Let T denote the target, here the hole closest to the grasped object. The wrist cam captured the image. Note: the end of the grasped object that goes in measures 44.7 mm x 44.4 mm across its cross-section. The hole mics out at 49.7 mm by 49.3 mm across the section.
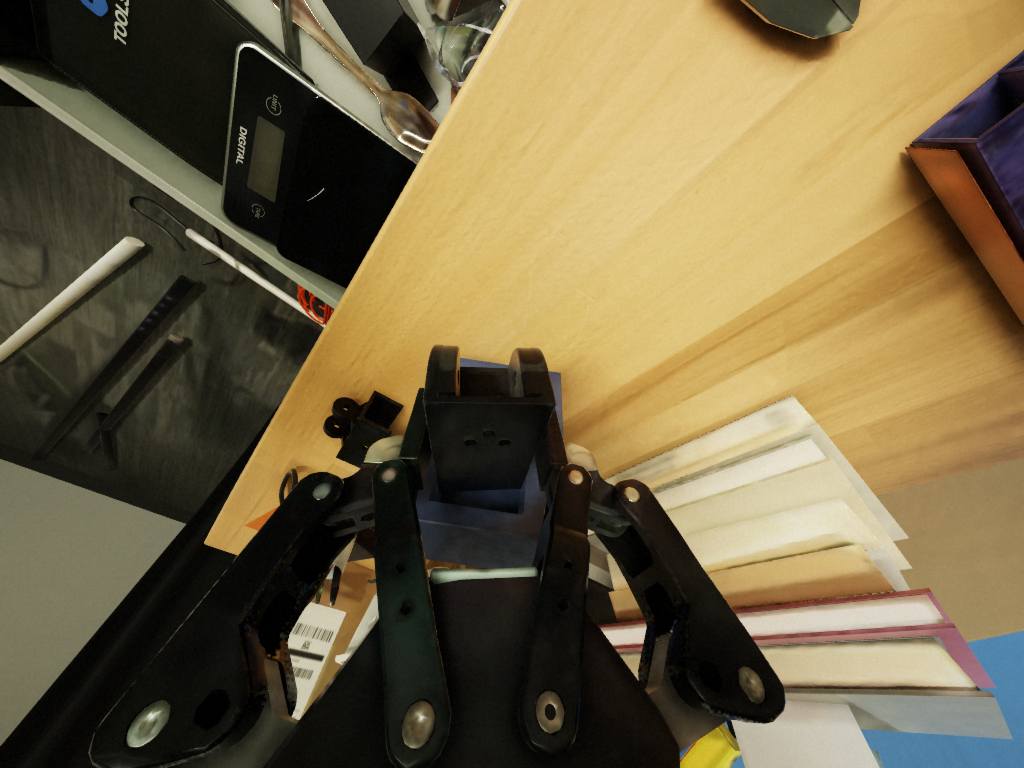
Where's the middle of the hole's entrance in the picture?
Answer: x=483, y=467
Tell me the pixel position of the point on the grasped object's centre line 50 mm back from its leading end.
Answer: x=485, y=402
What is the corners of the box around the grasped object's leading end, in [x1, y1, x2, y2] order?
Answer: [438, 421, 521, 492]
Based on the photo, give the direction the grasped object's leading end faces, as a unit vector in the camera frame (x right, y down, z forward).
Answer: [-0.13, 0.64, 0.76]
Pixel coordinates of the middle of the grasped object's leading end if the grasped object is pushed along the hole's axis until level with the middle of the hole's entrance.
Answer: x=479, y=459
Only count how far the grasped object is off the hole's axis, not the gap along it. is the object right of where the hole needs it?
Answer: no
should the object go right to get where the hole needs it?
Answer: yes
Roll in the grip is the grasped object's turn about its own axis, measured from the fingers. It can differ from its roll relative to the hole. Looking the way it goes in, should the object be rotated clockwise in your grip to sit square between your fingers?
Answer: Yes
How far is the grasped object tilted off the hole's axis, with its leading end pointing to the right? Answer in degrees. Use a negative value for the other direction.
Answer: -1
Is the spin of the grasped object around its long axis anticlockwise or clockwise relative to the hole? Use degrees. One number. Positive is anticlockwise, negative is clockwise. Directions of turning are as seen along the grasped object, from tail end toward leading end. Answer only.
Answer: 11
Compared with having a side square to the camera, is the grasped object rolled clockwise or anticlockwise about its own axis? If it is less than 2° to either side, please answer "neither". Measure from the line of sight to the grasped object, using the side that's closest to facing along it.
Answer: Anticlockwise
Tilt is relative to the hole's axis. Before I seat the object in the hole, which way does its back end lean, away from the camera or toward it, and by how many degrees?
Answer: Toward the camera, by 10 degrees.
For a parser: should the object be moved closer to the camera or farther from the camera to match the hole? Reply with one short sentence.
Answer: It should be moved closer to the camera.
